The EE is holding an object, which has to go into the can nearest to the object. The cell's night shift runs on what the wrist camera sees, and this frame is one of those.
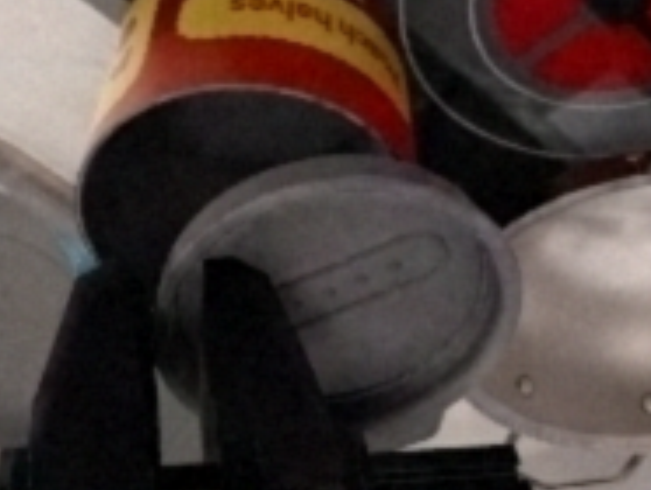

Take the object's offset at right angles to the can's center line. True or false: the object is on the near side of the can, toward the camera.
False

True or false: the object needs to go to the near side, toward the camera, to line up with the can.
True

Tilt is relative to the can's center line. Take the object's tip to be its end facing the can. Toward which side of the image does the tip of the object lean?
Left

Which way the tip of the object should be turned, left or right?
It should be turned to the right.

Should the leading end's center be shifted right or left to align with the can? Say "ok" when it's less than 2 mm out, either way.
left

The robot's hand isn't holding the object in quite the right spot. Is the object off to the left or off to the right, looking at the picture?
It's off to the right.

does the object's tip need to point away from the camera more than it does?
no

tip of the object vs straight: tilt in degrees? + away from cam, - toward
+5°
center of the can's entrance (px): (245, 222)
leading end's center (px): (327, 287)
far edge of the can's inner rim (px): (244, 330)
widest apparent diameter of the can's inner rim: 336 px
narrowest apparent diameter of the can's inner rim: 239 px
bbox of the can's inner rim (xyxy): [79, 89, 415, 330]
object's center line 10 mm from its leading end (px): (337, 326)
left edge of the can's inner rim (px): (80, 213)
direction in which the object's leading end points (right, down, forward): [-0.08, -0.56, 0.82]
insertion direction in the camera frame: [0.09, -0.63, 0.77]
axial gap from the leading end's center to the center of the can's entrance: 0.0093 m
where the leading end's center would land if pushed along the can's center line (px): (326, 250)
